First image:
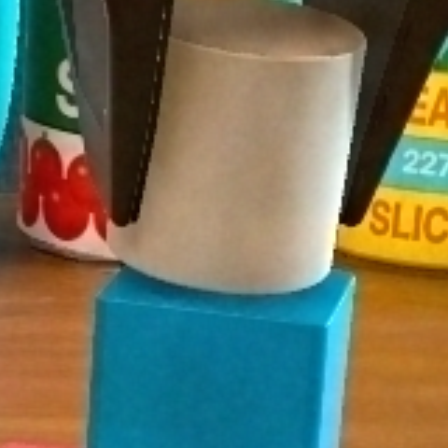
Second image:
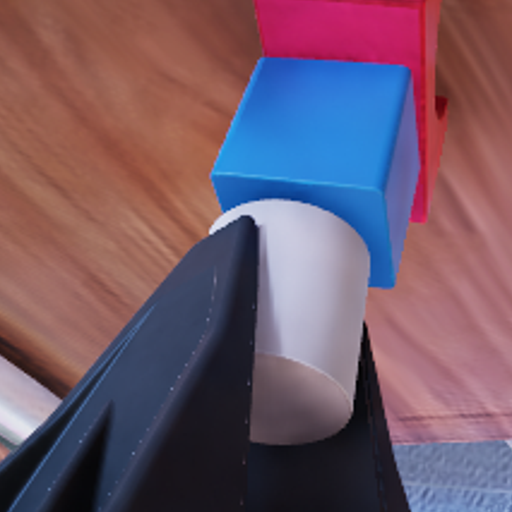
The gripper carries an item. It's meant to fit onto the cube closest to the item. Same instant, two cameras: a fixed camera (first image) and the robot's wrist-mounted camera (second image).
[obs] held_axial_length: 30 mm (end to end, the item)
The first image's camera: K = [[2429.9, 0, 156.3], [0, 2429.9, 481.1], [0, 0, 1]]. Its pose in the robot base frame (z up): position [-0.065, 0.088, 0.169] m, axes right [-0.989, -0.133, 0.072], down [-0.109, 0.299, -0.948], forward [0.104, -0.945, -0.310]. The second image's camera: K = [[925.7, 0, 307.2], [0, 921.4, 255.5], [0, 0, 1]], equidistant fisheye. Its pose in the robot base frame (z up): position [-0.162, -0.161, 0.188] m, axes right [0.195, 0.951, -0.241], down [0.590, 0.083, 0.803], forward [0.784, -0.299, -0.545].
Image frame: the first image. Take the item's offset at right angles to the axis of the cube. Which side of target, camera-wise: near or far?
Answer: Far.
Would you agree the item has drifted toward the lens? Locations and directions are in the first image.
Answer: No
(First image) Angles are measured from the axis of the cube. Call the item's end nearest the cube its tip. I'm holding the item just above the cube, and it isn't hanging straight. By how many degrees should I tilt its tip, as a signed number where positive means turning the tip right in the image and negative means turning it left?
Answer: 3°
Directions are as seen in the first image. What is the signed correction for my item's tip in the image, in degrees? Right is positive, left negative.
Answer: 3°
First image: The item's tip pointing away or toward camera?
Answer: away
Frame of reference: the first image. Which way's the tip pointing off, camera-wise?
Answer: Away from the camera.
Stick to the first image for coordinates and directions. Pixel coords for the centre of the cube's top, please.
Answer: (229, 284)
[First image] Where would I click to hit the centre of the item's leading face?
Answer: (218, 253)
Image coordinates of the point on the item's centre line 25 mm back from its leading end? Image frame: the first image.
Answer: (244, 61)
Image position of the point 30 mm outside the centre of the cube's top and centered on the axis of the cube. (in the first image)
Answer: (249, 44)
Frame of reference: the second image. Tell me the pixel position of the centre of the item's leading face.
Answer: (288, 254)
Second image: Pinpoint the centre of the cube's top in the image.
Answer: (306, 234)
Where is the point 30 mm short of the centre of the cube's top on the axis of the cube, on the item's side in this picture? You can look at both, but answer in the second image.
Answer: (259, 386)
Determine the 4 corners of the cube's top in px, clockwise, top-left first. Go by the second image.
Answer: (207, 172), (384, 190), (396, 291), (241, 272)
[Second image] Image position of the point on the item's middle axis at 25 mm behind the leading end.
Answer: (264, 375)
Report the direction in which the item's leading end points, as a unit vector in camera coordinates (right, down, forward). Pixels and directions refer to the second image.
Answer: [0.14, -0.77, 0.63]
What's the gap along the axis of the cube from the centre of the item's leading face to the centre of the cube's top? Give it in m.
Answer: 0.0031 m
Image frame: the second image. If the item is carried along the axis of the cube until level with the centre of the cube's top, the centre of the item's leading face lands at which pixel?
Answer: (292, 240)
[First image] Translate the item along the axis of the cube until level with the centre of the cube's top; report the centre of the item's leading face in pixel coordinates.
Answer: (216, 277)
